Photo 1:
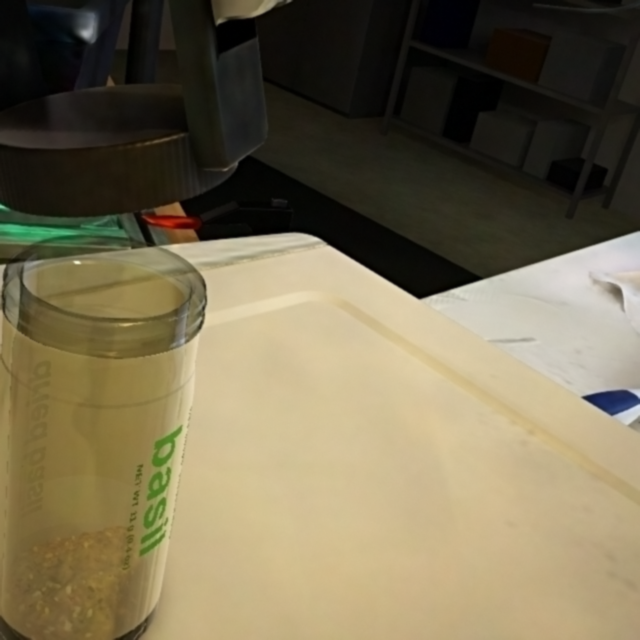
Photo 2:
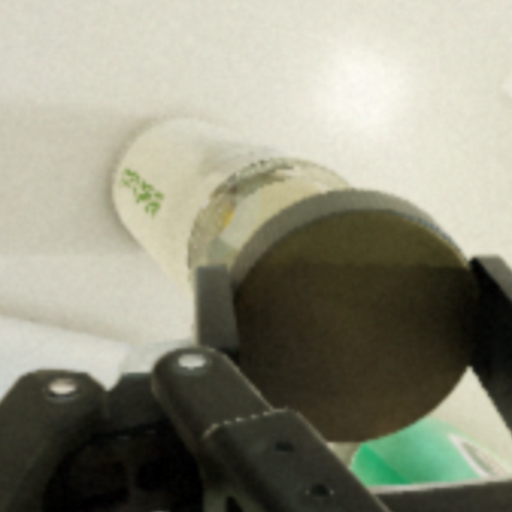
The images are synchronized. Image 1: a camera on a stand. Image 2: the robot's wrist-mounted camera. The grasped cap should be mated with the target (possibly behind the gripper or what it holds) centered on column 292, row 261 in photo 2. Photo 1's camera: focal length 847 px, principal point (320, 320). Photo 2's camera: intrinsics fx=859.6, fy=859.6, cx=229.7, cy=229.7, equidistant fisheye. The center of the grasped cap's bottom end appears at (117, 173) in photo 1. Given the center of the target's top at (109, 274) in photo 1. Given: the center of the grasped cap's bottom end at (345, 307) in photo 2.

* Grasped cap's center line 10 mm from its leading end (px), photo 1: (109, 126)
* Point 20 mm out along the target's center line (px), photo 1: (117, 193)
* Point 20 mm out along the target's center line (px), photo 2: (327, 286)
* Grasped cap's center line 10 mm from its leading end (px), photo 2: (355, 328)
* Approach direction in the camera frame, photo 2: [-0.31, -0.22, 0.93]
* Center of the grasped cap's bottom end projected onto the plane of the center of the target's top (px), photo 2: (297, 273)
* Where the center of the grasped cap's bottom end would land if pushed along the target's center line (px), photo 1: (106, 281)
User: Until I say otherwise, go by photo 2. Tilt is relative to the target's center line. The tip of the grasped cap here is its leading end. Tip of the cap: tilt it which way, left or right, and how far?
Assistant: 13° to the left
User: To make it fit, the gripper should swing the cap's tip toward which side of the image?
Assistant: Left
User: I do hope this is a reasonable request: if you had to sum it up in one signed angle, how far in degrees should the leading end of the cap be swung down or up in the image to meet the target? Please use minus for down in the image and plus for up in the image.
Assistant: -6°
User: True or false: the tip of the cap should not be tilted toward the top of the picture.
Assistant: True
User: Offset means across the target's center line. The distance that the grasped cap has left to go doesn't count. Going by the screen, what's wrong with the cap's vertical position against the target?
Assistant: It's low
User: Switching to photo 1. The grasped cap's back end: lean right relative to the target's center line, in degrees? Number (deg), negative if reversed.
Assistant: -15
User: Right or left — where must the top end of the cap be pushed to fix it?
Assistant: It must be pushed to the right.
